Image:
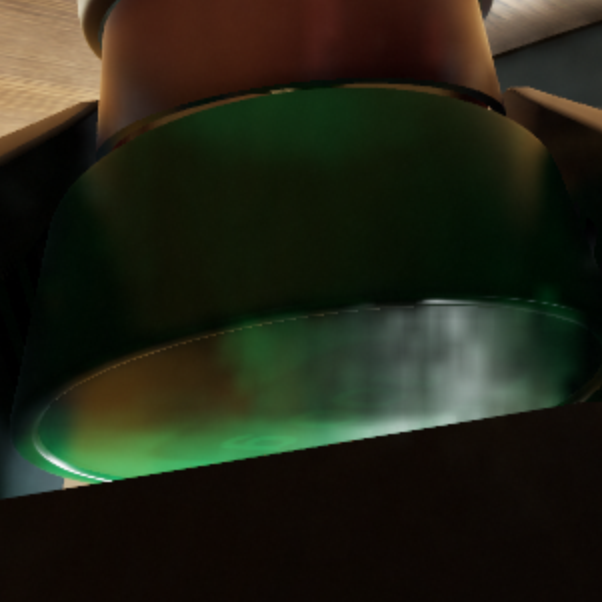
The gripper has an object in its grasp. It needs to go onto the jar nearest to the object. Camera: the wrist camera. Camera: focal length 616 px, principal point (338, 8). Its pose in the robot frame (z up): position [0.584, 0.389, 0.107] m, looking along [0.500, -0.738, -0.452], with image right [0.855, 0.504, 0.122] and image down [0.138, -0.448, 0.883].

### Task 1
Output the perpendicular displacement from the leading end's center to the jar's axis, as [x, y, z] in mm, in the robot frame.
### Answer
[1.3, -2.1, 0.0]
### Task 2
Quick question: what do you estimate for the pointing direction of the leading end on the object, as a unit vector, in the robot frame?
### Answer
[0.17, -0.29, -0.94]
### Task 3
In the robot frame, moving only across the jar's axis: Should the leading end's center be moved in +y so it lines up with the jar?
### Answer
No
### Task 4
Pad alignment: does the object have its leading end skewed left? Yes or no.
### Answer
Yes
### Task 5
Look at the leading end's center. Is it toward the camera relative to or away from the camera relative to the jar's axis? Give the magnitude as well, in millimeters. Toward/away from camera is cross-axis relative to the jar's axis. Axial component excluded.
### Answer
2 mm toward
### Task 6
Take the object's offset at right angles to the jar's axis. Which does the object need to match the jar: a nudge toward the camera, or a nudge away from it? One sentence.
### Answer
It needs a nudge away from the camera.
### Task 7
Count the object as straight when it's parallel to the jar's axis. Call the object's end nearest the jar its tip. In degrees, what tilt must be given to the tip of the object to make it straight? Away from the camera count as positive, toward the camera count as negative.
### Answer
-19.4°
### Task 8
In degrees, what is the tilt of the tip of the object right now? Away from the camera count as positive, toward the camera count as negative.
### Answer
+19.4°
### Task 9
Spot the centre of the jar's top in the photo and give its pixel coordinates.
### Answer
(307, 152)
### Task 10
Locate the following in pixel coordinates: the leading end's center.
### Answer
(316, 245)
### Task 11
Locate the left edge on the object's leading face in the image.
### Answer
(63, 277)
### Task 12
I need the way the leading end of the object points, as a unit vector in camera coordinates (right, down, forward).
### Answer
[-0.12, -0.68, 0.72]
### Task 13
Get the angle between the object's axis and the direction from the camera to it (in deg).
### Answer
64.4
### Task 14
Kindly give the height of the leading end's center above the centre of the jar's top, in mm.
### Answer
13
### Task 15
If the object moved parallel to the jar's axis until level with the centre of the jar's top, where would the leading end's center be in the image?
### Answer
(306, 148)
